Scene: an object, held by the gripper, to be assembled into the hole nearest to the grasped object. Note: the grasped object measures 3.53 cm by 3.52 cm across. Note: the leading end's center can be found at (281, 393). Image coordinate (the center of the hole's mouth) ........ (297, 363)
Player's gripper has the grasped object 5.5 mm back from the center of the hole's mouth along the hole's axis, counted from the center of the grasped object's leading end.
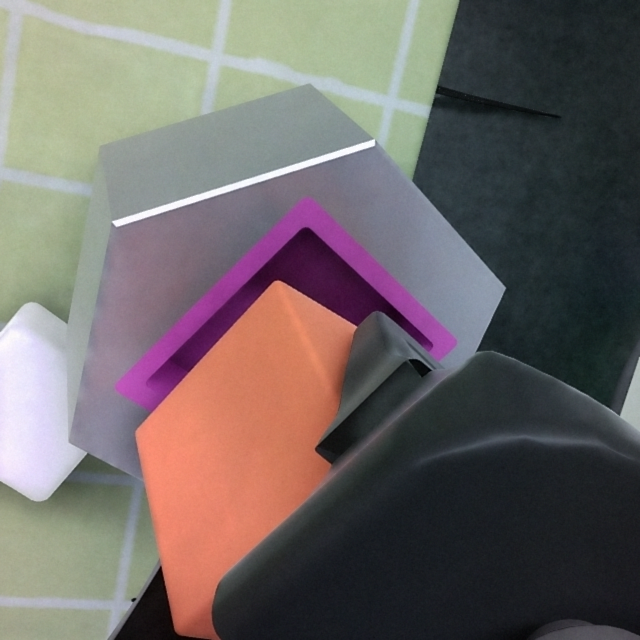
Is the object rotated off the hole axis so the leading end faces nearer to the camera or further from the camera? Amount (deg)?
nearer, 7.7°
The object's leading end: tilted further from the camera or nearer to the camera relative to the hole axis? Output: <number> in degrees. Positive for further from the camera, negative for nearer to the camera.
-7.7
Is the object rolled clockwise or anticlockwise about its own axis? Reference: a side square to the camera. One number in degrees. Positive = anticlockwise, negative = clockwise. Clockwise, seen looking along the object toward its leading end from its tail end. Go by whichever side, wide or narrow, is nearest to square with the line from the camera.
31.7
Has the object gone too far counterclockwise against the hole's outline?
Yes
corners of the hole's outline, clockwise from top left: (142, 384), (305, 223), (435, 345), (292, 476)
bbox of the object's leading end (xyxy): [131, 274, 416, 484]
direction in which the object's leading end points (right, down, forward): [-0.32, -0.61, 0.72]
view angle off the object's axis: 47.9°
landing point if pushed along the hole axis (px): (273, 375)
